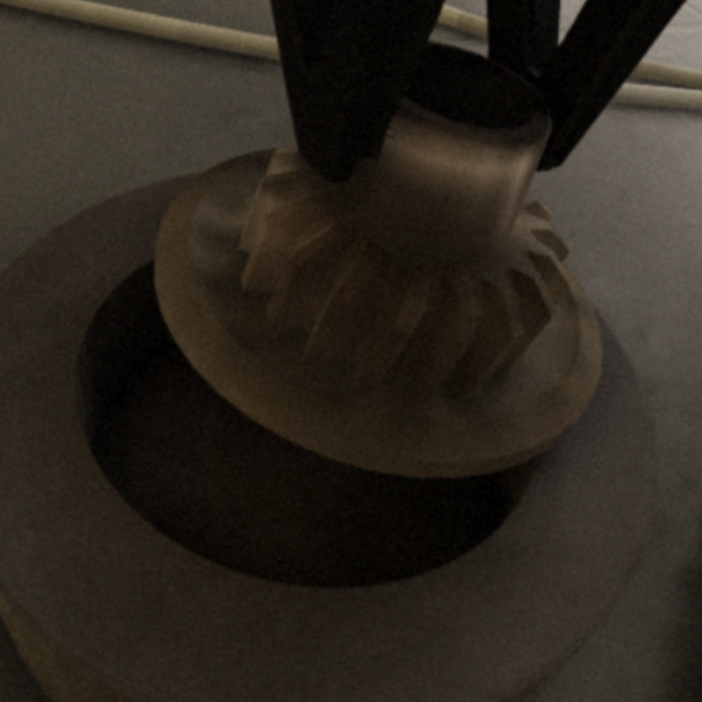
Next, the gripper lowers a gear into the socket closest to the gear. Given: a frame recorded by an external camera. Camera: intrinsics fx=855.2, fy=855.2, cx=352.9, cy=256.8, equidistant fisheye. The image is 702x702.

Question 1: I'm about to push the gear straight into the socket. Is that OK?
Not yet. Swing the gear's top 5.7° to the left and 2.4° toward the viewer, pivoting on its bottom. Shift the gear 9.3 mm to the left and 12.3 mm toward the viewer. Then slide it straight in.

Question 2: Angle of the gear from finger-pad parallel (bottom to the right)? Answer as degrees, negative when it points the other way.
0.9

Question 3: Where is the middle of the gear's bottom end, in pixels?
[378, 300]

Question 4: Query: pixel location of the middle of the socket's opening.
[310, 377]

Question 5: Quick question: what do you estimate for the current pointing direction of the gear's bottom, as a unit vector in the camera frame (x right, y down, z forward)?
[-0.24, 0.75, 0.61]

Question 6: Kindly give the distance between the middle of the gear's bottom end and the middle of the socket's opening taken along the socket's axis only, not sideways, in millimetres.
9.9 mm

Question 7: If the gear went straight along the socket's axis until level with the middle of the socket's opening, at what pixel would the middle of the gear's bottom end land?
[370, 338]

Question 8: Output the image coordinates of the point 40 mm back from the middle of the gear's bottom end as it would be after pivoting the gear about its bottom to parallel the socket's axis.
[418, 109]

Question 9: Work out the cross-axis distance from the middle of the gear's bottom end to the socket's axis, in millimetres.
15.5 mm
